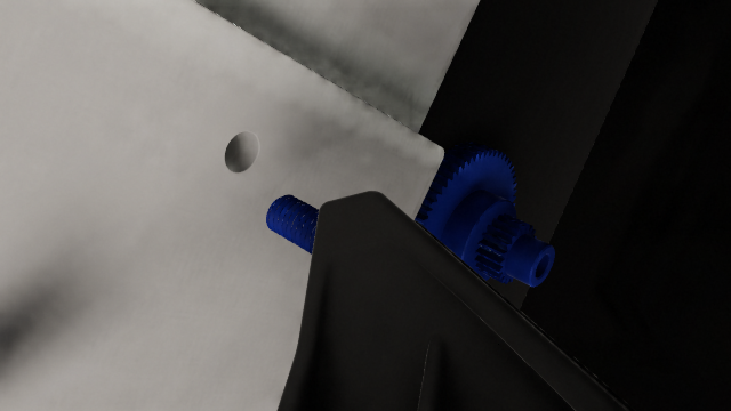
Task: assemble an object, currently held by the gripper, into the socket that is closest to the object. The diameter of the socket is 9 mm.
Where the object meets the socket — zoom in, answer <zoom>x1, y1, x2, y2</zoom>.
<zoom>160, 90, 350, 280</zoom>
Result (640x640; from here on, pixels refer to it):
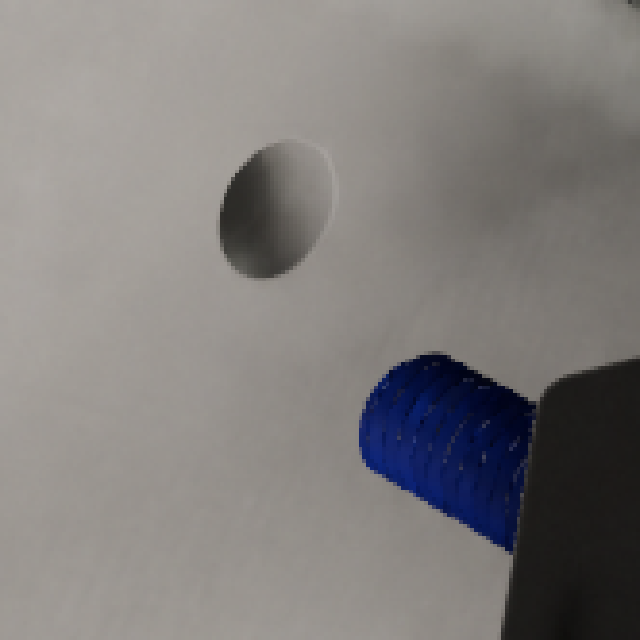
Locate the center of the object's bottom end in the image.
(409, 412)
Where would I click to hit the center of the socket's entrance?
(279, 210)
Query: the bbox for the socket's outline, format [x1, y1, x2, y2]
[221, 141, 335, 277]
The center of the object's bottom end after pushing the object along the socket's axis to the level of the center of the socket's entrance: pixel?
(225, 308)
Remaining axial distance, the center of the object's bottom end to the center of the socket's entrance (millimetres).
17 mm
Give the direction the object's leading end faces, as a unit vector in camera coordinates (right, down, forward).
[-0.72, -0.37, 0.58]
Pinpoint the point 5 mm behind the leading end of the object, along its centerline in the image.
(466, 445)
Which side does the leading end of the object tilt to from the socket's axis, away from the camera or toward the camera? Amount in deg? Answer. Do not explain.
0°
